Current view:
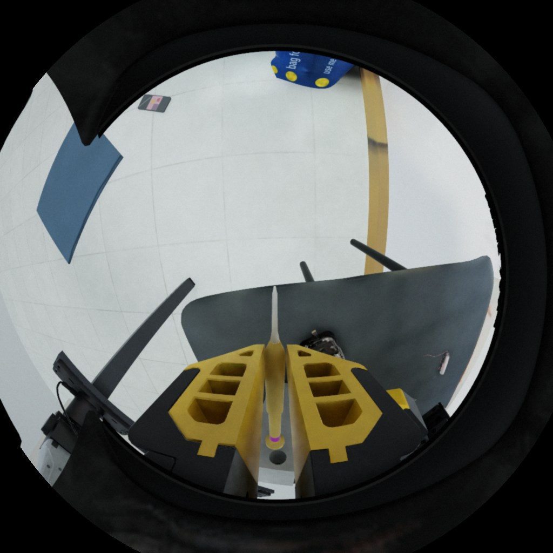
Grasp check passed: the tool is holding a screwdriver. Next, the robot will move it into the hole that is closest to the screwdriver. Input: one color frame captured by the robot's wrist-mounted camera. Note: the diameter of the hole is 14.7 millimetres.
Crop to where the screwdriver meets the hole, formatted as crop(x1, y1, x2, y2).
crop(220, 380, 320, 480)
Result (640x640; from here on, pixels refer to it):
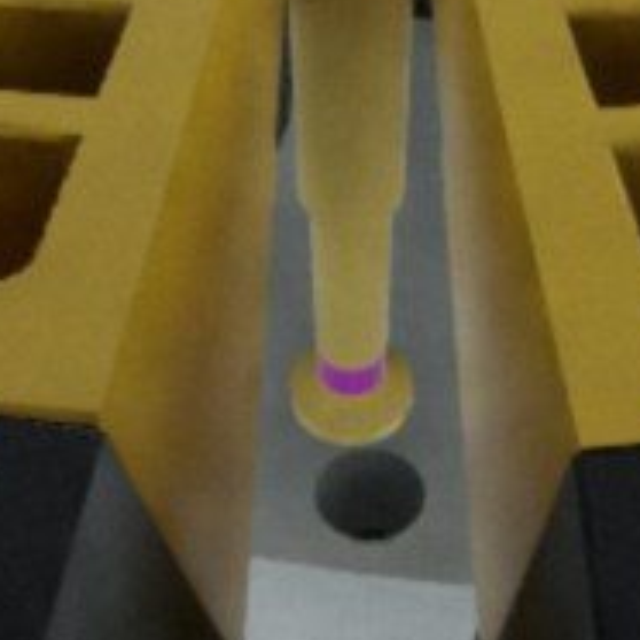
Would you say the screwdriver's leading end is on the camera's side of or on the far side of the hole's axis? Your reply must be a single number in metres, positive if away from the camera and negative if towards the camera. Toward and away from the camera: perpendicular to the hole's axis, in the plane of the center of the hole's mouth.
0.000
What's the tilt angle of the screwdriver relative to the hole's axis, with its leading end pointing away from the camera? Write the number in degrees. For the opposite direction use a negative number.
+1
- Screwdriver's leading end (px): (351, 397)
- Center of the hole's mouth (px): (369, 494)
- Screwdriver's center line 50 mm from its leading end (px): (351, 182)
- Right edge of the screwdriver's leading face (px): (412, 396)
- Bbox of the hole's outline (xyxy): [314, 448, 425, 541]
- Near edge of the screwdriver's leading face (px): (352, 448)
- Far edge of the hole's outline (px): (368, 448)
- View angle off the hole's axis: 21 degrees
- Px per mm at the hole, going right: 7.5
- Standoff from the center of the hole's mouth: 0.034 m
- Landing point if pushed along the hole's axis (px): (355, 493)
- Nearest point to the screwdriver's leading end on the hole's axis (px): (368, 398)
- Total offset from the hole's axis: 0.002 m
